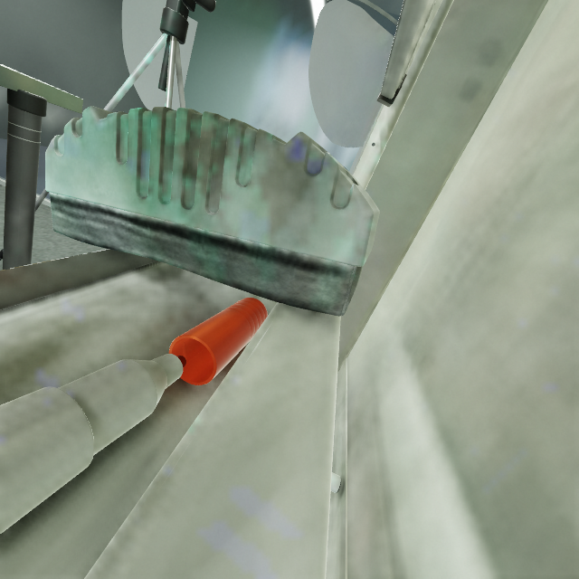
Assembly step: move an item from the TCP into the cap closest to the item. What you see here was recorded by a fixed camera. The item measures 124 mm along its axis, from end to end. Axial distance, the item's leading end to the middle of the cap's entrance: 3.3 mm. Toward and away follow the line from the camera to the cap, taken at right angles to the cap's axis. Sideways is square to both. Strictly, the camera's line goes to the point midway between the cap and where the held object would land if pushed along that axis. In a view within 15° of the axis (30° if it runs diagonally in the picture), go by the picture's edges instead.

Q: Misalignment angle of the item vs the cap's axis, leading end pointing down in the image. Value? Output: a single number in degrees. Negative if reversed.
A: 6

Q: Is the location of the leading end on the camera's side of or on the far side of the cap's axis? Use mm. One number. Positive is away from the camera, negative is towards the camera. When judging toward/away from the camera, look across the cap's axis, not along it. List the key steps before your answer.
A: Leading end at (183, 359), cap at (192, 360)
Gap along the axis ≈ 3.3 mm
Pushed straight in, it lands at (191, 354)
Its miss has a component of 3.2 px towards the camera
Scale that way ≈ 2.68 px/mm
Offset = 3.2 / 2.68 = 1.2 mm
=> -1.2
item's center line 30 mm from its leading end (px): (63, 428)
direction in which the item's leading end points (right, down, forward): [0.35, -0.17, 0.92]
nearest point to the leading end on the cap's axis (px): (184, 366)
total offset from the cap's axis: 2.0 mm
